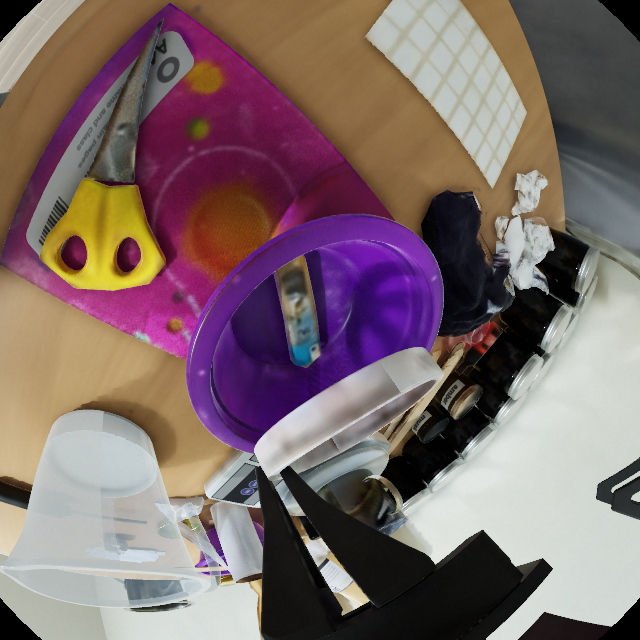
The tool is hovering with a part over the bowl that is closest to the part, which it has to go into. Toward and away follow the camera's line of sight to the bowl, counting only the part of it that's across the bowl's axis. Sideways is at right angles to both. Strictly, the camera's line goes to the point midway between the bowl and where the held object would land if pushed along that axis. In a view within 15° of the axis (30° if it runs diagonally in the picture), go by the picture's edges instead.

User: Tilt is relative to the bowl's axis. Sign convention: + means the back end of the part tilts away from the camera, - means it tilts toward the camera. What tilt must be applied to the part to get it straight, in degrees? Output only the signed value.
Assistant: -20

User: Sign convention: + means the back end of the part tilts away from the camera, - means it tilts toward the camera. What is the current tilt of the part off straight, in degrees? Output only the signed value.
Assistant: +20

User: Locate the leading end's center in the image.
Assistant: (345, 409)

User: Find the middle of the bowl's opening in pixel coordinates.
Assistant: (339, 365)

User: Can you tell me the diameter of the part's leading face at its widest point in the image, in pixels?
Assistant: 200 px

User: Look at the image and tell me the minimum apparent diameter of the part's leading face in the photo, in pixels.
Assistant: 42 px

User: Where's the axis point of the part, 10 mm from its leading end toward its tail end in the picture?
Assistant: (356, 426)

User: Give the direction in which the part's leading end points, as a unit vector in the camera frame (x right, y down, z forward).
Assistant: [-0.48, -0.73, 0.48]

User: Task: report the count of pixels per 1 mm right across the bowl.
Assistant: 1.8

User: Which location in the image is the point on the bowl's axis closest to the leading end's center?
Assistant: (364, 396)

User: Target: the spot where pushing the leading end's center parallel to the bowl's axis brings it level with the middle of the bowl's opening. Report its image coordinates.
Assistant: (321, 376)
